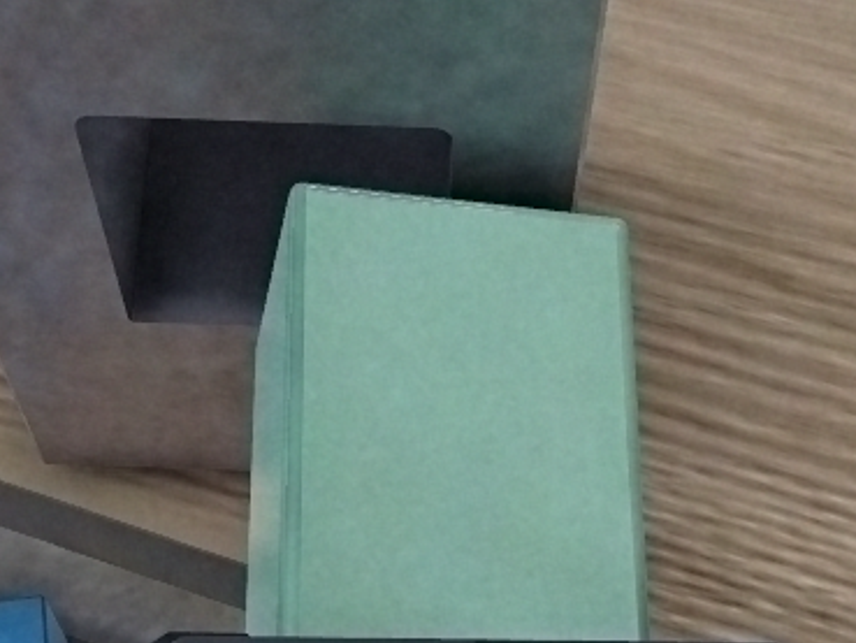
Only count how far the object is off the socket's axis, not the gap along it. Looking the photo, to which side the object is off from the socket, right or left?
Right

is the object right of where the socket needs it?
yes

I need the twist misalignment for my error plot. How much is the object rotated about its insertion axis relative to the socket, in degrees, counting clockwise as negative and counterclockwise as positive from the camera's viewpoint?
-11°

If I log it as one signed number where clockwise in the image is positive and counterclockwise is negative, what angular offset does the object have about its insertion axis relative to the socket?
11°

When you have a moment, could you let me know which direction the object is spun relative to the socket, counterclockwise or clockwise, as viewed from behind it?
Clockwise

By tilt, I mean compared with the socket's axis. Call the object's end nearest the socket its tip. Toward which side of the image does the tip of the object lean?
Left

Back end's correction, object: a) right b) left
b

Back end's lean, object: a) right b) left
a

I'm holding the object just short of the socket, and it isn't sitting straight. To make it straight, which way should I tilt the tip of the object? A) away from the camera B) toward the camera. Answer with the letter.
A
